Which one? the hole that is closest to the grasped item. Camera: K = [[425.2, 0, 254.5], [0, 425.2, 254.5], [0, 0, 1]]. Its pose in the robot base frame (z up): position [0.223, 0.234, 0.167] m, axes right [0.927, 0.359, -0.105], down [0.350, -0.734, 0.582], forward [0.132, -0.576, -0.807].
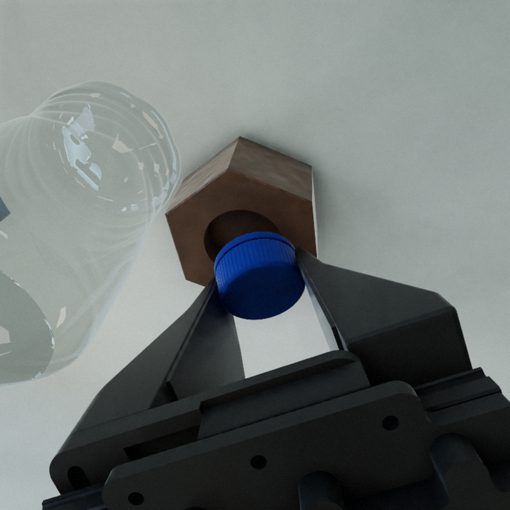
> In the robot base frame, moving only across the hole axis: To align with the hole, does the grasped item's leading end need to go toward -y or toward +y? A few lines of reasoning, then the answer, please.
Move to the right ≈ -5.8 mm, along [0.98, 0.20, 0.00]
Move further from the camera ≈ 2.0 mm, along [0.20, -0.98, 0.00]
y: -5.8 × 0.2 + 2.0 × -0.98 = -3.1 mm
Answer: -y
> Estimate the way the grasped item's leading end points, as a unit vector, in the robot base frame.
[-0.33, 0.03, -0.94]
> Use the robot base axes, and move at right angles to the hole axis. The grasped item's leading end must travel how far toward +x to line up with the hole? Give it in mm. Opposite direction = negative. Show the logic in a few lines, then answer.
Move to the right ≈ -5.8 mm, along [0.98, 0.20, 0.00]
Move further from the camera ≈ 2.0 mm, along [0.20, -0.98, 0.00]
x: -5.8 × 0.98 + 2.0 × 0.2 = -5.3 mm
Answer: -5.3
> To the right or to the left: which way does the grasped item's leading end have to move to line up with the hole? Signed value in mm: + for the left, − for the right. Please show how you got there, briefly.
Leading end at (255,263), hole at (243,244)
Gap along the axis ≈ 12.7 mm
Pushed straight in, it lands at (258,243)
Its miss has a component of 14.8 px to the right
Scale that way ≈ 2.57 px/mm
Offset = 14.8 / 2.57 = 5.8 mm
Answer: 5.8
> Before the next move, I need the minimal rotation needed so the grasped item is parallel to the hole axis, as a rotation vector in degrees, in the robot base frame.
[-2, -19, 0]
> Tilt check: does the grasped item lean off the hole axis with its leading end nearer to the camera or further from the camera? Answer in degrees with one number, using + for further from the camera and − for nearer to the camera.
-6
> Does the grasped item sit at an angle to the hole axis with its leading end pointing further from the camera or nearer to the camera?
nearer
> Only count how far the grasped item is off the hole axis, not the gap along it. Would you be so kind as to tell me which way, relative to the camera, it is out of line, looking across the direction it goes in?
Toward the camera
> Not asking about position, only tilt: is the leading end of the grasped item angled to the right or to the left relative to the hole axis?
left
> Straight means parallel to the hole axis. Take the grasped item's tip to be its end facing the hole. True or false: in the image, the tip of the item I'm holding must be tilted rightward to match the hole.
True
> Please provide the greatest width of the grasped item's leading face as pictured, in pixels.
83 px
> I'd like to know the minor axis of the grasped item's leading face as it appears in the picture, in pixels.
57 px
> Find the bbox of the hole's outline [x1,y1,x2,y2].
[203, 210, 283, 275]
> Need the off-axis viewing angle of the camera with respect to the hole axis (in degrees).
35 degrees
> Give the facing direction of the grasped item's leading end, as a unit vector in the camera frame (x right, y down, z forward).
[-0.19, -0.69, 0.70]
